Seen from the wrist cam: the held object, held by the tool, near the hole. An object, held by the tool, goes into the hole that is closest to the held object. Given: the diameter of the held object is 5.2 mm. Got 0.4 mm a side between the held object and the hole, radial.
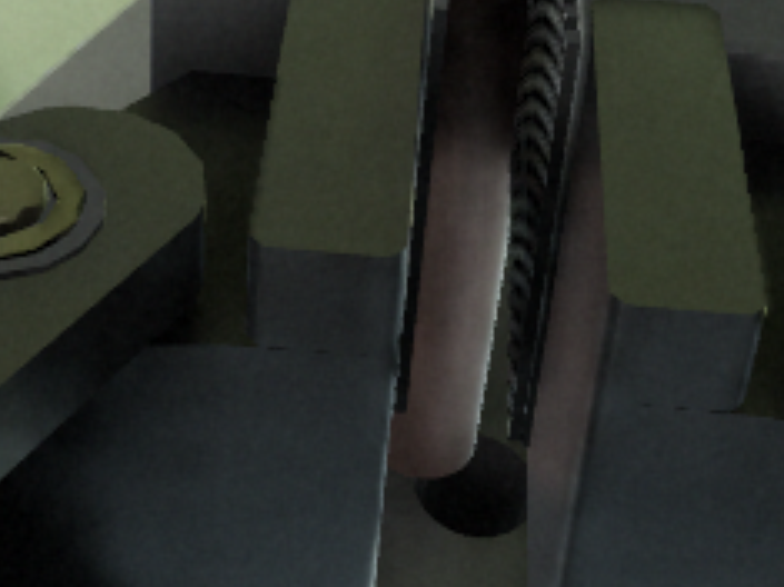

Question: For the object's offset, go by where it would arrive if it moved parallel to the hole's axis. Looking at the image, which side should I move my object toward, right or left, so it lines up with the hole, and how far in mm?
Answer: Right, 3.1 mm

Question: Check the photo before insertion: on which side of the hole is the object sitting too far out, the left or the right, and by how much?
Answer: The left, 3.1 mm

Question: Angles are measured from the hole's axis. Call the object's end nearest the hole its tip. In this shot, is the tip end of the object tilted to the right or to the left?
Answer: It's tilted to the right.

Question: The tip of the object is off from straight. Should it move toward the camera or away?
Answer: away

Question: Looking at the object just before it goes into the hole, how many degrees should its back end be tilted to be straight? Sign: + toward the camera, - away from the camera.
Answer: +7°

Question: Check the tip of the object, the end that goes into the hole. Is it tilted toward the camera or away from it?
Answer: Toward the camera
